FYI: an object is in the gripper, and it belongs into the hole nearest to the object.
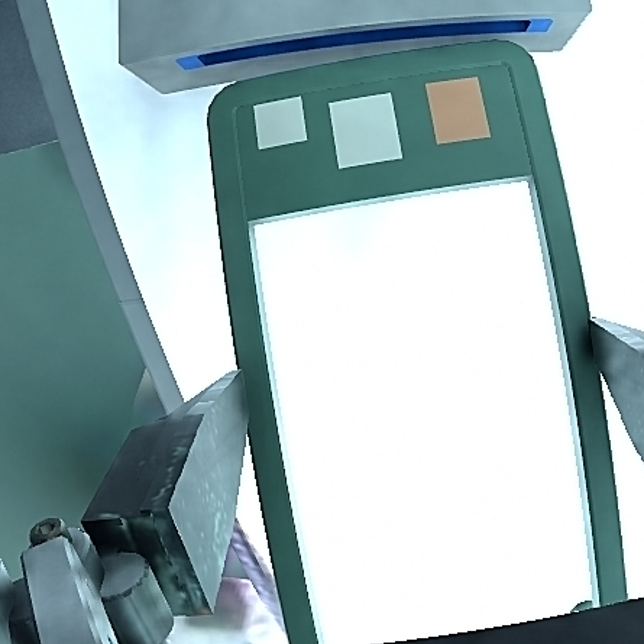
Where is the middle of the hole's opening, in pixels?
[363, 37]

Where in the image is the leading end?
[366, 61]

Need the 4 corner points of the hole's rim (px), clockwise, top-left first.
[195, 55], [531, 20], [525, 31], [205, 65]

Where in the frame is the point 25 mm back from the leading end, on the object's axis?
[383, 158]

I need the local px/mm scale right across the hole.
4.3

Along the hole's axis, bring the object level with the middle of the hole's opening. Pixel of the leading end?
[364, 40]

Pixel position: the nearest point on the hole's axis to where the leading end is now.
[365, 59]

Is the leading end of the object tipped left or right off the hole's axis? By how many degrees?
3.6 degrees left

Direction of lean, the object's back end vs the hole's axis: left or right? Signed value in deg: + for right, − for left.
3.6

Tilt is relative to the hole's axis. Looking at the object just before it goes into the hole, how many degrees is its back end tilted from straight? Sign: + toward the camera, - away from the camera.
+9.1°

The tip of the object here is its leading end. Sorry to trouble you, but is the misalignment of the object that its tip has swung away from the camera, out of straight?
Yes

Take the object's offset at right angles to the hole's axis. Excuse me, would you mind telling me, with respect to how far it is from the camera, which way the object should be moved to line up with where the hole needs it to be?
Nearer the camera

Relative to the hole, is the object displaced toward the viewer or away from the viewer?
Away from the viewer

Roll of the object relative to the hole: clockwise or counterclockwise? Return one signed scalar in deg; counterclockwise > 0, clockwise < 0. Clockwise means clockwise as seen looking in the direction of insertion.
-0.4

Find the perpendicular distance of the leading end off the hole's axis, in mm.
2.0
